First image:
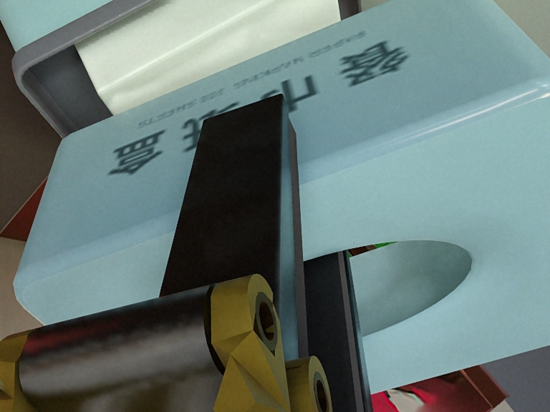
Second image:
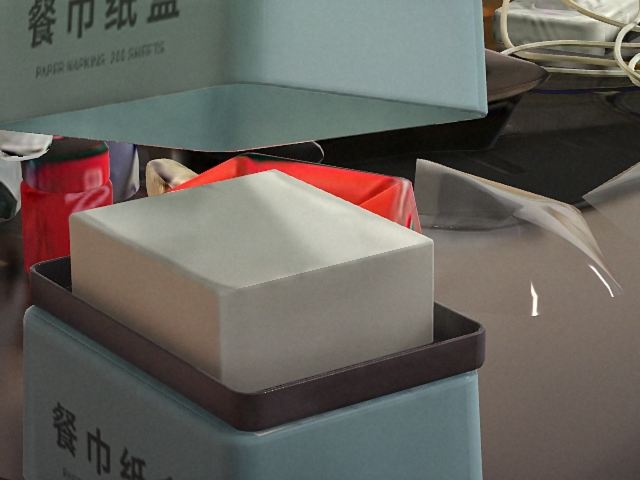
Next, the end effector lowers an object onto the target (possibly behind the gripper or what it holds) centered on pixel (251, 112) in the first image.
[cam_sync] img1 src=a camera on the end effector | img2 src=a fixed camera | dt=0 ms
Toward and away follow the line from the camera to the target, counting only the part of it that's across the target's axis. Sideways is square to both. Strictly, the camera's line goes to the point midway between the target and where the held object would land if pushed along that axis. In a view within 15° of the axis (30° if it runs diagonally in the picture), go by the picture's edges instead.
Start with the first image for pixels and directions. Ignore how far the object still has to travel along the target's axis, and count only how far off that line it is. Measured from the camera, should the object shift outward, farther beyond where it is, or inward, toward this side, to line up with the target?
Inward
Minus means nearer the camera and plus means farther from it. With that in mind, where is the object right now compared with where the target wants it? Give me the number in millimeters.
+7 mm
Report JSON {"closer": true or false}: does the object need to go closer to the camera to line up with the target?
{"closer": true}
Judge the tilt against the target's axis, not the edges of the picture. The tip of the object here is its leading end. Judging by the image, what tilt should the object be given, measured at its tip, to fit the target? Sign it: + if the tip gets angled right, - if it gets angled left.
-15°
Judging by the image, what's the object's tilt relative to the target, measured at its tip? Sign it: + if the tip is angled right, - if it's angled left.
15°
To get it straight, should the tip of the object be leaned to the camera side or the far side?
Lean it 19° to the camera side.
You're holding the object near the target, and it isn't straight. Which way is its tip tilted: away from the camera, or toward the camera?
away
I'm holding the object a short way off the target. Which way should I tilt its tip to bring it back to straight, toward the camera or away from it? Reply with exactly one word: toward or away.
toward
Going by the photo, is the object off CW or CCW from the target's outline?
It's off 4° CCW.
